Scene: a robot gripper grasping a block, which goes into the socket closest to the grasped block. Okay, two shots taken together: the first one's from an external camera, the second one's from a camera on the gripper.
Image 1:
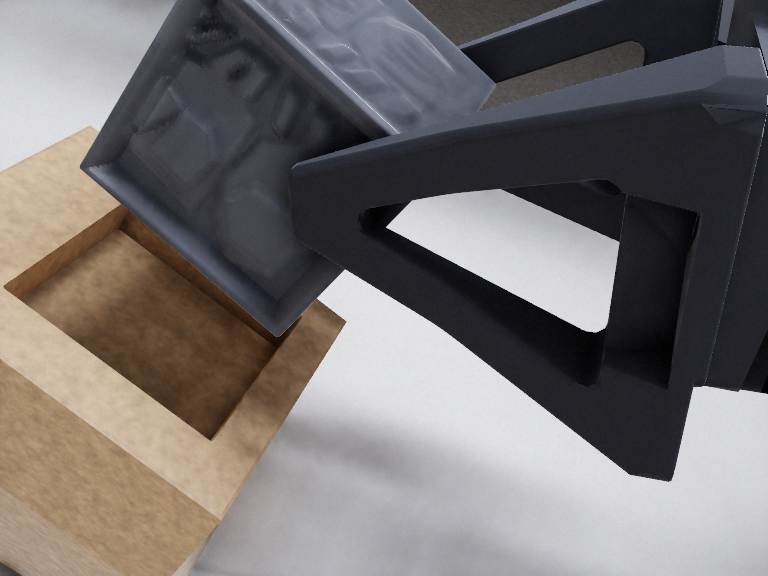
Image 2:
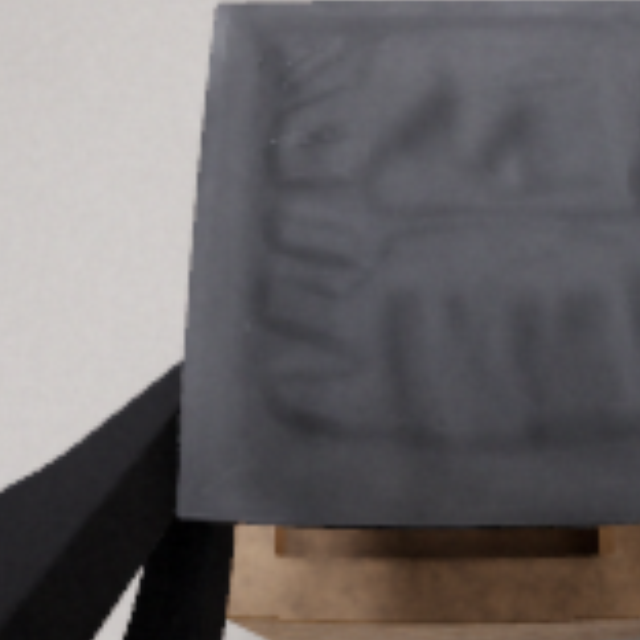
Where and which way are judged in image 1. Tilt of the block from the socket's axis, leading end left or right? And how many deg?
4 degrees left
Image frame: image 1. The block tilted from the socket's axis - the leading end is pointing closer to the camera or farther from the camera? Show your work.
Leading end at (237, 202)
50 mm back along its center line: (361, 44)
If it were straight, that would be at (350, 28)
The difference has a component of 5.8 px closer to the camera
At about 1.75 px/mm, that's 5.8 / 1.75 = 3.3 mm
Its rear end leans asin(3.3 / 50) = 4° that way, so its leading end points farther from the camera
So: Farther
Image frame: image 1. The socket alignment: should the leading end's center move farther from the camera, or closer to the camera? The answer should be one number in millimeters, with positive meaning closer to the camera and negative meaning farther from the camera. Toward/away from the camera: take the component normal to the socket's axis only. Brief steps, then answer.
Image 1: leading end at (237, 202), socket at (171, 303)
Image 2: leading end at (468, 345), socket at (443, 397)
Let g be the gap along the axis, d the offset away from image 1's camera, and s the offset to the right in image 1
s ≈ 0.0 mm
In image 1 it looks 27.9 mm out along the axis: 0.75 g + 0.66 d = 27.9
In image 2 it looks 2.6 mm across the axis (right is positive): 0.96 d + 0.28 s = 2.6
Solving: g = 34.8 mm, d = 2.7 mm
So: 2.7
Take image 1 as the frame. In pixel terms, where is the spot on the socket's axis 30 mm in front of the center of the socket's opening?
(224, 222)
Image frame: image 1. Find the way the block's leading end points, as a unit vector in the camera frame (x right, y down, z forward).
[-0.59, 0.57, 0.57]
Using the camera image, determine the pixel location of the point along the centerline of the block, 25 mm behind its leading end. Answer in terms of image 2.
(467, 308)
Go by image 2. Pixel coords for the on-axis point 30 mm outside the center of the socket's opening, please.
(449, 355)
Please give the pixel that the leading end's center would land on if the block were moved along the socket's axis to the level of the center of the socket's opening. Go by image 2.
(458, 395)
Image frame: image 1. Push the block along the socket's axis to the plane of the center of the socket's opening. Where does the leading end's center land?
(175, 297)
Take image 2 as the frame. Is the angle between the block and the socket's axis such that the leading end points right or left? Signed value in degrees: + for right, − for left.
3
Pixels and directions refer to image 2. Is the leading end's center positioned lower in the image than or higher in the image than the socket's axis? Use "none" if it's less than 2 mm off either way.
none
